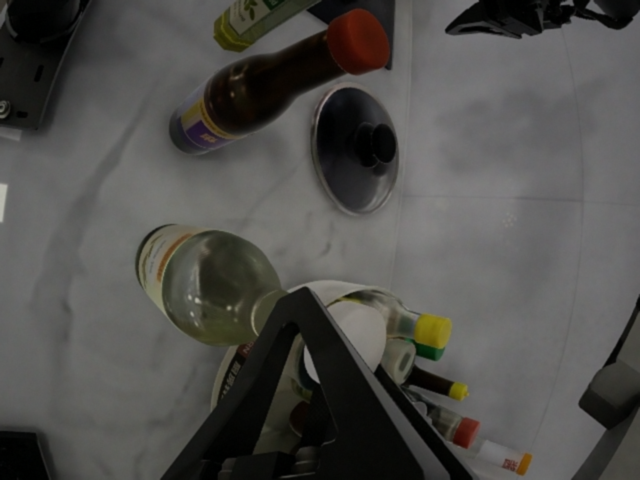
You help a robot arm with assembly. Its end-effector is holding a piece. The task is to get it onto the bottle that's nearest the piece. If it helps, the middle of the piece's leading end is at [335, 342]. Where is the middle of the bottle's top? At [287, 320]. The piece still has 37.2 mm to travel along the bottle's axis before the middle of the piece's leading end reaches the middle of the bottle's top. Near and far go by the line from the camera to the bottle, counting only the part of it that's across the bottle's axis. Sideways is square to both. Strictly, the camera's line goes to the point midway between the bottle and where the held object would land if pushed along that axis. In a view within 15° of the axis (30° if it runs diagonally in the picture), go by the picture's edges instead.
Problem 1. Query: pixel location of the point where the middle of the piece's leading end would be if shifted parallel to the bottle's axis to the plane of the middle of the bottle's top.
[274, 315]
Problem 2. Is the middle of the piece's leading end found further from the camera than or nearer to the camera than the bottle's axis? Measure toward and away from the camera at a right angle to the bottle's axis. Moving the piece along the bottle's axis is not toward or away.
nearer
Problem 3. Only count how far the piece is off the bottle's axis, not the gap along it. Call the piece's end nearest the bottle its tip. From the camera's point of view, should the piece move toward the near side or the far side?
Toward the far side.
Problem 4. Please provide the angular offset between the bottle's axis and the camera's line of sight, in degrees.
42°
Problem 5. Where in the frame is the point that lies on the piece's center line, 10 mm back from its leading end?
[356, 350]
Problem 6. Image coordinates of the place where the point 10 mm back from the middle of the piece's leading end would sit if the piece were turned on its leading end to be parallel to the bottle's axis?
[356, 350]
